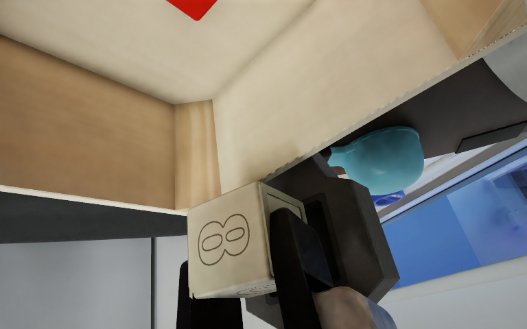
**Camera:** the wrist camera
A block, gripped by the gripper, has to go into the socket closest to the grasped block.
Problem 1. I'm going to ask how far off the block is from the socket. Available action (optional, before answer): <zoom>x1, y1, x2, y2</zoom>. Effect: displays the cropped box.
<zoom>140, 79, 390, 329</zoom>
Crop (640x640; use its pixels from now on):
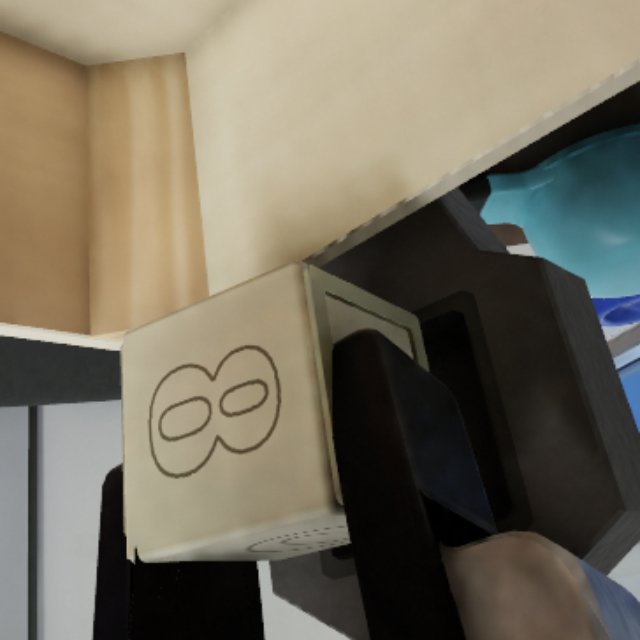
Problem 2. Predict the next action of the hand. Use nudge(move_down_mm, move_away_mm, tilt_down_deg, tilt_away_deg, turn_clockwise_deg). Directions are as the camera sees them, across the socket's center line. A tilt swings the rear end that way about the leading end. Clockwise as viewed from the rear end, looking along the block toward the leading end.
nudge(-0.9, 2.1, 3, 7, 0)
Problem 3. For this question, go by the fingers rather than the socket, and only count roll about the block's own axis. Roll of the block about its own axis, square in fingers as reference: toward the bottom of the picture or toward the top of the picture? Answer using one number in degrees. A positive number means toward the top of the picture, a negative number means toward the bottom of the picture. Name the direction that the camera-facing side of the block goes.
-10
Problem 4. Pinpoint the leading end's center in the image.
[346, 436]
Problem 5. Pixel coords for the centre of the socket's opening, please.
[396, 435]
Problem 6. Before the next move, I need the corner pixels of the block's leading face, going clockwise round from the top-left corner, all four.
[252, 372], [419, 311], [466, 517], [273, 562]
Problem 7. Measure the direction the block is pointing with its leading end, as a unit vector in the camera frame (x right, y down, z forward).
[0.54, 0.33, 0.77]
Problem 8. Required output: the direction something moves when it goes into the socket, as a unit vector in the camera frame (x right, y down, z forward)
[0.65, 0.27, 0.71]
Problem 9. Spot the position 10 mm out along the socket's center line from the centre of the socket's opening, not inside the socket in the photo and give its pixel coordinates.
[358, 431]
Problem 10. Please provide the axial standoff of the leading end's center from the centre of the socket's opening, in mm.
15 mm
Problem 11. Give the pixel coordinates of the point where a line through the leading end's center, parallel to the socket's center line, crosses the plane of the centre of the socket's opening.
[406, 443]
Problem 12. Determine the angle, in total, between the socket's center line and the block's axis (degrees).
8°
